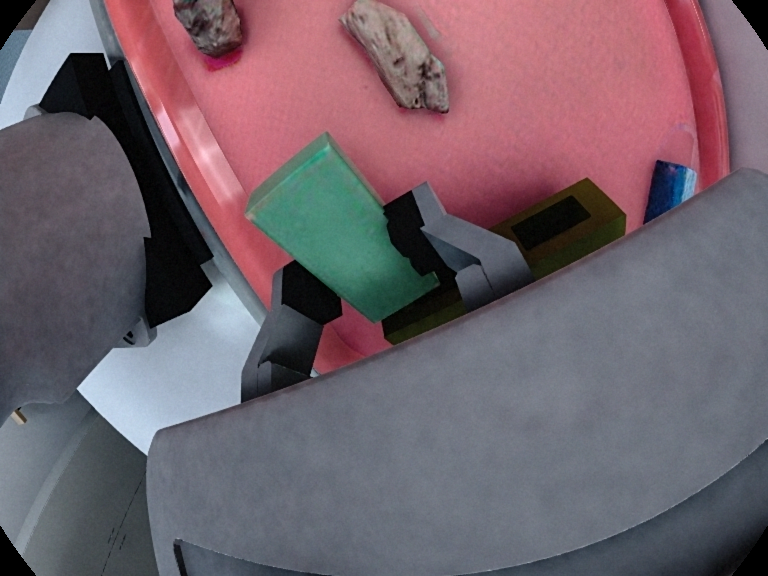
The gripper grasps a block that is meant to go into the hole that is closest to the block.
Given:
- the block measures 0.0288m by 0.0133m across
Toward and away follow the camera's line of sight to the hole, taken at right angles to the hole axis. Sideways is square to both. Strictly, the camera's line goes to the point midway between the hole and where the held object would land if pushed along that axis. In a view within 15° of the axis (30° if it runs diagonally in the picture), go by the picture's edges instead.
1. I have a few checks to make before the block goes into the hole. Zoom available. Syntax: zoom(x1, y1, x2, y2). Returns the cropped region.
zoom(230, 150, 490, 410)
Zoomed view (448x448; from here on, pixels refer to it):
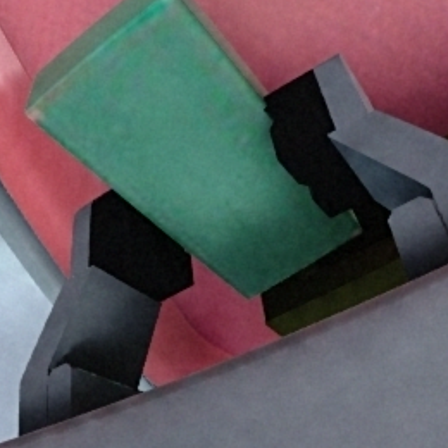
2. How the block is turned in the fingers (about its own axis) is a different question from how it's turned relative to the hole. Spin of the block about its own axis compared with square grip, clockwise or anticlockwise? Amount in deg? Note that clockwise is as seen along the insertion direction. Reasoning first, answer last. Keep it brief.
Across its leading end, its midline runs from [242, 279] to [354, 212]
Square in the fingers, that would run from [241, 273] to [356, 217]
So it's rolled about 7° anticlockwise
Final answer: anticlockwise, 7 deg
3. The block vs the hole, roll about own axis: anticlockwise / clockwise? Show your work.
Across its leading end, its midline runs from [242, 279] to [354, 212]
Matched to the hole, that would run from [241, 274] to [356, 216]
So it's rolled about 5° anticlockwise
Final answer: anticlockwise
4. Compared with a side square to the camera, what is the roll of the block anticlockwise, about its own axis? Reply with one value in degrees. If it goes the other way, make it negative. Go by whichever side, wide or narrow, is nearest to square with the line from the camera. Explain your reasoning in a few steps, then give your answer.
Across its leading end, its midline runs from [242, 279] to [354, 212]
Square to the camera, that would run from [248, 292] to [345, 200]
So it's rolled about 17° clockwise
Final answer: -17
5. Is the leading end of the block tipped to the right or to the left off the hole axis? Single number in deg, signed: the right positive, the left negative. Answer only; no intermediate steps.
0
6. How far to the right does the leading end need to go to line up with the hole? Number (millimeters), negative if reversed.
11.7
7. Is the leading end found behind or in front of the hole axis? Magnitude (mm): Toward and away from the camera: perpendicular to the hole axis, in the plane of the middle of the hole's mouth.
in front, 0.6 mm
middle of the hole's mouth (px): [350, 228]
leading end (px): [297, 246]
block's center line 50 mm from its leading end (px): [143, 87]
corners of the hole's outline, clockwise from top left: [289, 234], [399, 176], [420, 221], [299, 280]
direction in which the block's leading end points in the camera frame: [0.52, 0.52, 0.67]
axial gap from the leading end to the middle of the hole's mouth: 7.5 mm
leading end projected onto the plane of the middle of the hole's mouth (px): [312, 263]
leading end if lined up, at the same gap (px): [336, 209]
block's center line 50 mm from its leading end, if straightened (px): [144, 88]
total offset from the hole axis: 11.7 mm
